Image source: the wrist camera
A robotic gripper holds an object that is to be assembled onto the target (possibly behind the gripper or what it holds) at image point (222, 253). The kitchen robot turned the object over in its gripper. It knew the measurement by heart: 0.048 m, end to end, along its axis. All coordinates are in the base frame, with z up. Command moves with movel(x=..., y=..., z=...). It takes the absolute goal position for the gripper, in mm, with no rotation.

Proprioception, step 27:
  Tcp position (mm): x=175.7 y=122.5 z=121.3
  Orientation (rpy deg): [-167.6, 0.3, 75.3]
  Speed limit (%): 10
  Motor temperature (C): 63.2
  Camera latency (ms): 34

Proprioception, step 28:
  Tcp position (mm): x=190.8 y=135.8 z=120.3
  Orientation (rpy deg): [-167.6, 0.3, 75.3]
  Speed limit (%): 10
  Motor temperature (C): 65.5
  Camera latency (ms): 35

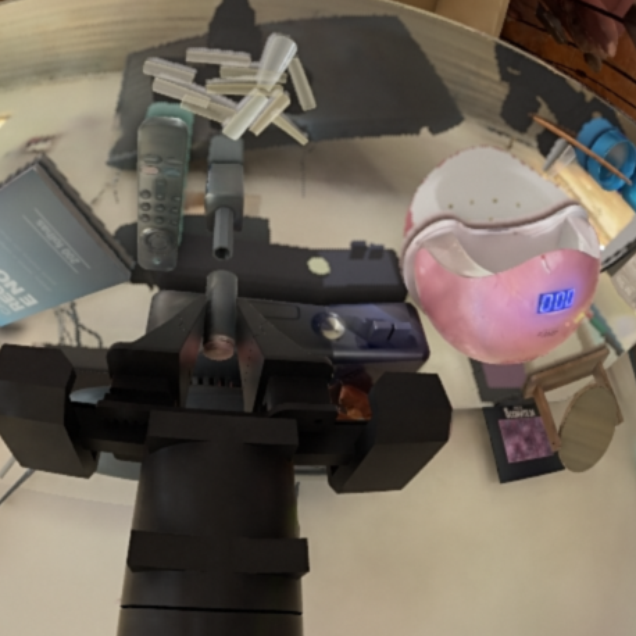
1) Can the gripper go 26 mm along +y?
movel(x=190.8, y=161.8, z=120.3)
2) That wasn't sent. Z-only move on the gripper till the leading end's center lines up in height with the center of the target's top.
movel(x=190.8, y=135.8, z=97.2)
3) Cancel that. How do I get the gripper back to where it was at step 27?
movel(x=175.7, y=122.5, z=121.3)
